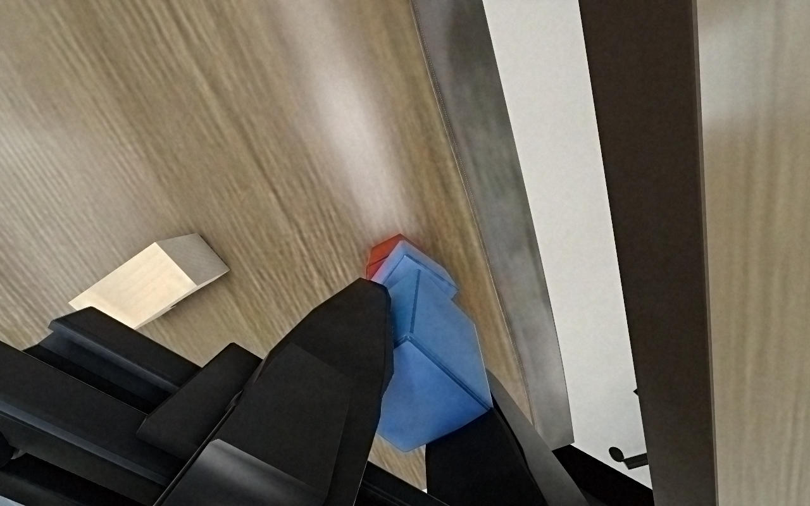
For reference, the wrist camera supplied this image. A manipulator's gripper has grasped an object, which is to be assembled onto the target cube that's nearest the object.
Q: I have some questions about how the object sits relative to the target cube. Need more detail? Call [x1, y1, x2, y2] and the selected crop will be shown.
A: [310, 210, 580, 480]
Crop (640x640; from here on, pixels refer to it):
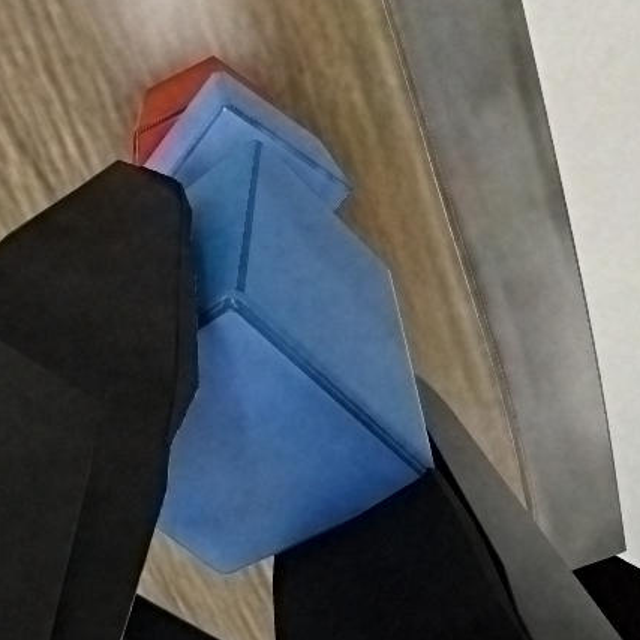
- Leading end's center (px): (248, 262)
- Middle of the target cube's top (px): (239, 213)
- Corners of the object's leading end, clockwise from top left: (108, 250), (254, 133), (396, 274), (243, 367)
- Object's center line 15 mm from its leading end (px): (239, 343)
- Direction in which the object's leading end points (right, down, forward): [0.11, -0.39, 0.91]
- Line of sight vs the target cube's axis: 26°
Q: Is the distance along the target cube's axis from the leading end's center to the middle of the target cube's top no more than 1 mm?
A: No
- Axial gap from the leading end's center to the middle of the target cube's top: 15 mm
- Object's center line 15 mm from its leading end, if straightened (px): (262, 327)
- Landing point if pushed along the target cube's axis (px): (238, 215)
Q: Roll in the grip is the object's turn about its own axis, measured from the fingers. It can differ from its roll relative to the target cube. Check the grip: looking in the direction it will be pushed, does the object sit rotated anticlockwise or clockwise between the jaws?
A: It sits rotated clockwise between the jaws.
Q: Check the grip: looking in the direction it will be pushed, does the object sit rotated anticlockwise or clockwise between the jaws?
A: It sits rotated clockwise between the jaws.
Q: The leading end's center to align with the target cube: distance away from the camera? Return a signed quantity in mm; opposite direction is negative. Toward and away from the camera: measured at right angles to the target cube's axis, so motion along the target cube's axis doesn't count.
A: 0
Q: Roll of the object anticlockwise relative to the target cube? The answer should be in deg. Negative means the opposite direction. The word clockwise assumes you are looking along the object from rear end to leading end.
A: -9
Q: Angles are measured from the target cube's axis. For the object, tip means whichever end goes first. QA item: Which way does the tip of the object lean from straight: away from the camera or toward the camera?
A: The tip leans 7° toward the camera.
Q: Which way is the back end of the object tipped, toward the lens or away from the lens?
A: Away from the lens
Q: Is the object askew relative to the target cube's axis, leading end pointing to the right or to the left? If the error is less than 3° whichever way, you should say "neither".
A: Right
